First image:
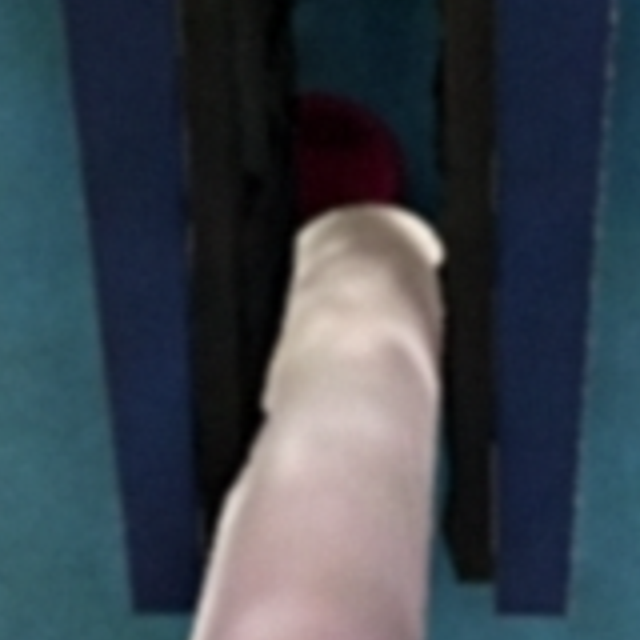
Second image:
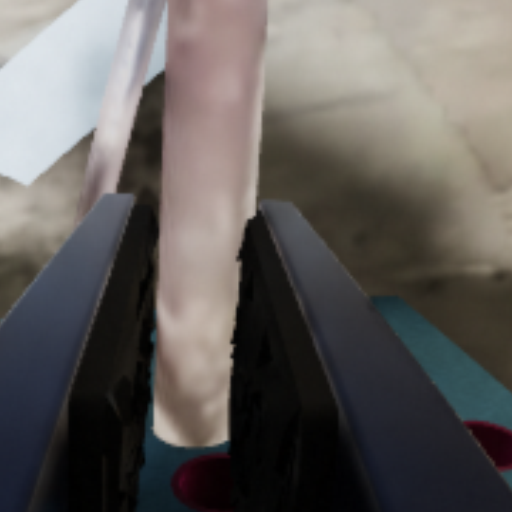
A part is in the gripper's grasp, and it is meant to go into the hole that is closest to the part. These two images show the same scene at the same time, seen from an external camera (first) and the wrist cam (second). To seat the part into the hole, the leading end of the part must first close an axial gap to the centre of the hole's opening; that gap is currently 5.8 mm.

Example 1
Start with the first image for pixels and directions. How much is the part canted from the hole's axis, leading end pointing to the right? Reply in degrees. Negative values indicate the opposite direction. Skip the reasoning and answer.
-1

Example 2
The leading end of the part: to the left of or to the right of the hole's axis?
Right

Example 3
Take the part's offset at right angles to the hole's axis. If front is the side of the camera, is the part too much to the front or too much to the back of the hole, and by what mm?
Too much to the back, 2.6 mm.

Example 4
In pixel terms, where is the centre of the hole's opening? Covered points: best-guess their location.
(304, 184)

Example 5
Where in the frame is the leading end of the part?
(363, 274)

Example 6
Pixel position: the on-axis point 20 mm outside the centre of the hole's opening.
(266, 325)

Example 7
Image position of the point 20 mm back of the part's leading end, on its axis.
(337, 446)

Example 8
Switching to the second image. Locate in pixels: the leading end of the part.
(195, 427)

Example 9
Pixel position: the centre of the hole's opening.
(227, 484)

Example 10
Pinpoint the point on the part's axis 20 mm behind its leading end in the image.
(204, 273)

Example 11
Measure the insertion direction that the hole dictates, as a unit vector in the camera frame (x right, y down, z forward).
[-0.03, 0.91, 0.41]

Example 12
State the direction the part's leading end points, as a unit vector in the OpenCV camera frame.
[-0.03, 0.92, 0.39]

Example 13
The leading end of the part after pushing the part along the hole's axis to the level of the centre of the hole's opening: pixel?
(192, 465)

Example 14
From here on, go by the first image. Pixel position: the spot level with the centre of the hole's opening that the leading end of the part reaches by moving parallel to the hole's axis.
(370, 236)

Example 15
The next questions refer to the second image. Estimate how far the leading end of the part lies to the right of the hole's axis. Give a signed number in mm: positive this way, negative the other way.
-4.5

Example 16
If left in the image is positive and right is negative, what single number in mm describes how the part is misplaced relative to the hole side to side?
+4.5 mm

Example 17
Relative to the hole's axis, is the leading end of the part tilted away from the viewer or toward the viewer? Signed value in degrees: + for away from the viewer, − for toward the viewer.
-1

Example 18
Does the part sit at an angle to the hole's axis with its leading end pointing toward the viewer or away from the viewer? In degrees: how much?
1 deg toward

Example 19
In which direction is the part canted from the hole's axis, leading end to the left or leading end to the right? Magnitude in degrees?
0 deg
